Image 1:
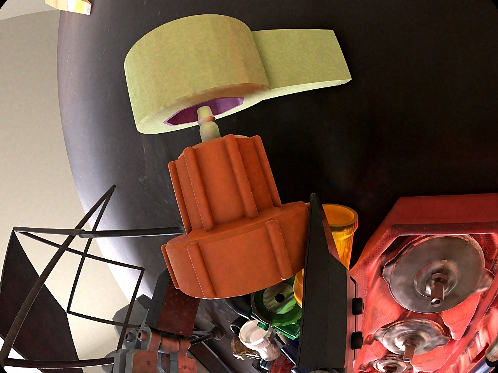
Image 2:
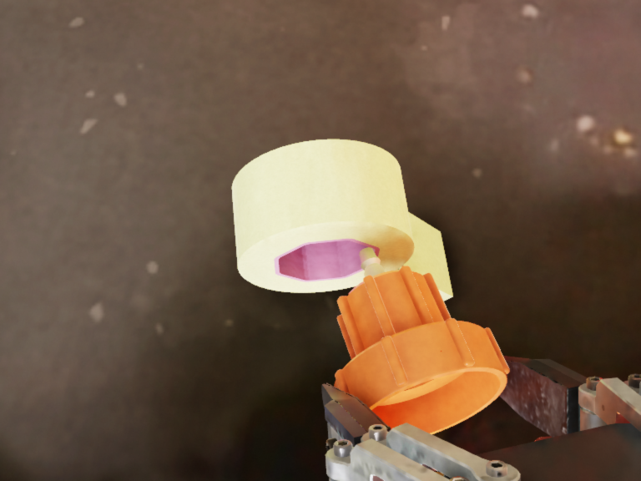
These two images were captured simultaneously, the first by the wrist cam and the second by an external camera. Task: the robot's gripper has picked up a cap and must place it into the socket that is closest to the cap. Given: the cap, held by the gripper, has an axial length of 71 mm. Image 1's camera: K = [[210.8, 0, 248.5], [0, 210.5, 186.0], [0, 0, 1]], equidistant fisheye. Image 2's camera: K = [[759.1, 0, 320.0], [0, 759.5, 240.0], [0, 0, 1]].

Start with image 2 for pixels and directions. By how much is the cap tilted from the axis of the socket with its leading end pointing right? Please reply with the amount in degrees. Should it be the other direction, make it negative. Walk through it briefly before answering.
Leading end at [365, 251]
50 mm back along its center line: [408, 358]
If it were straight, that would be at [383, 371]
The difference has a component of 25.4 px right
At about 2.64 px/mm, that's 25.4 / 2.64 = 9.6 mm
Its back end leans asin(9.6 / 50) = 11° that way, so its leading end points left
Answer: -11
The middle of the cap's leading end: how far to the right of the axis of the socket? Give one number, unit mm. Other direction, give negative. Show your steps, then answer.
Leading end at [365, 251], socket at [326, 261]
Gap along the axis ≈ 3.0 mm
Pushed straight in, it lands at [364, 245]
Its miss has a component of 40.1 px right
Scale that way ≈ 2.39 px/mm
Offset = 40.1 / 2.39 = 16.8 mm
Answer: 16.8
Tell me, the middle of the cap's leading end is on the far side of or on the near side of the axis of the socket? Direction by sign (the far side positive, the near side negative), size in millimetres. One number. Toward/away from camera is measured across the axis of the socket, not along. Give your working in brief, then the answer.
Image 2: leading end at [365, 251], socket at [326, 261]
Image 1: leading end at [203, 109], socket at [204, 112]
Let g be the gap along the axis, d the offset away from image 2's camera, and s the offset to the right in image 2
s ≈ 16.8 mm
In image 2 it looks -1.9 mm out along the axis: 0.93 g + 0.38 d - 0.01 s = -1.9
In image 1 it looks -0.2 mm across the axis (right is positive): 0.82 d + 0.58 s = -0.2
Solving: g = 3.1 mm, d = -12.1 mm
Answer: -12.1
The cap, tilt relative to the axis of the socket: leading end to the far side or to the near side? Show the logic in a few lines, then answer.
If it were straight, the cap would be seen about 68° from end-on
It's seen about 59° from end-on
Its back end leans 68 - 59 = 9° to the near side, so its leading end points to the far side
Answer: Far side
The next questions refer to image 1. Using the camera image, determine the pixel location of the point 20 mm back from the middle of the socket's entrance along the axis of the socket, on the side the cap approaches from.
[214, 146]
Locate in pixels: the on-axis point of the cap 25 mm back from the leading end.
[217, 160]
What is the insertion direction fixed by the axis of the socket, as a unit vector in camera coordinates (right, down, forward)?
[-0.28, -0.94, -0.19]
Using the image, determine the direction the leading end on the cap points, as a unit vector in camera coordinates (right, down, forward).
[-0.29, -0.96, 0.06]
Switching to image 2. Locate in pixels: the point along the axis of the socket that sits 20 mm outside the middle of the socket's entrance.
[332, 305]
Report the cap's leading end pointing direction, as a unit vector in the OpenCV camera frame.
[-0.29, -0.79, 0.54]
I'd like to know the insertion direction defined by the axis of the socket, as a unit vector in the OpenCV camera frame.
[-0.11, -0.91, 0.40]
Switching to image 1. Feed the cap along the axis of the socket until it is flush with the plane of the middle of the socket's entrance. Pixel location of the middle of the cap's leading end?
[201, 103]
